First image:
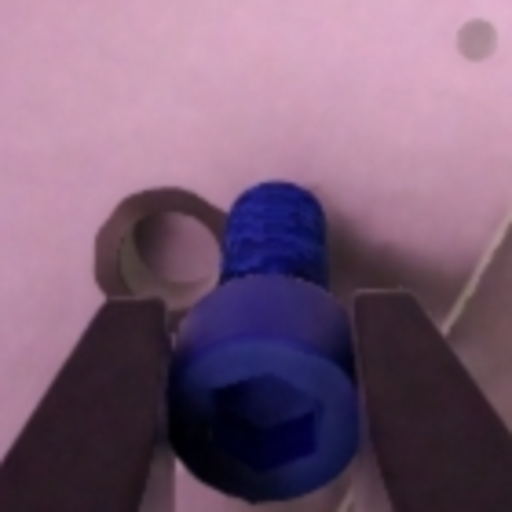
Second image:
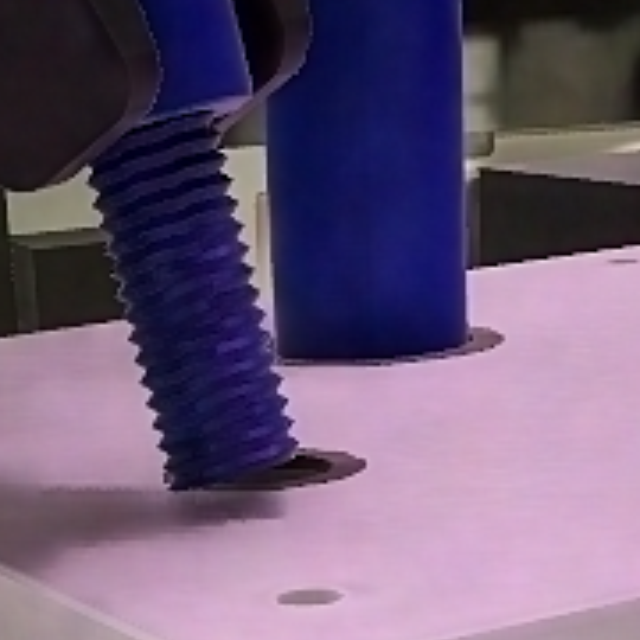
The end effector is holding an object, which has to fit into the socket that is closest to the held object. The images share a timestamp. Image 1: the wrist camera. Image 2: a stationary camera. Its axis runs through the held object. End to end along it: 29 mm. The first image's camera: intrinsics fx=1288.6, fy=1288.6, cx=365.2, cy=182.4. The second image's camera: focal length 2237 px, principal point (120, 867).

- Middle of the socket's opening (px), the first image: (169, 262)
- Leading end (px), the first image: (277, 222)
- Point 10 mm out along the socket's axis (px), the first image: (154, 295)
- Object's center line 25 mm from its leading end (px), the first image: (261, 392)
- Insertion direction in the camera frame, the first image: [-0.03, -0.19, 0.98]
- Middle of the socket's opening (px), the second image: (264, 469)
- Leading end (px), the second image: (235, 474)
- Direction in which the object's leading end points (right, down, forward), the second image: [0.26, 0.94, 0.22]
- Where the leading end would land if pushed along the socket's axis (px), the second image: (237, 504)
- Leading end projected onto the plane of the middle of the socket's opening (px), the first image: (277, 217)
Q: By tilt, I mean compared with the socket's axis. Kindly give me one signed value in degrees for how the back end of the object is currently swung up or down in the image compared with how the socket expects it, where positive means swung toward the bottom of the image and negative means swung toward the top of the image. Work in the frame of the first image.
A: +14°
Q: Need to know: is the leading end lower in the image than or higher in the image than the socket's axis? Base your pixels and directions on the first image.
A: Higher
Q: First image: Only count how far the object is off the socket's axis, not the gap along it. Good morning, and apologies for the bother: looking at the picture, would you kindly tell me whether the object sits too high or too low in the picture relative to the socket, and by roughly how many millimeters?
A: Too high, by 4 mm
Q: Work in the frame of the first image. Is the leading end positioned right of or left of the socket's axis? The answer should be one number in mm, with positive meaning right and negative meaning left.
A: 9
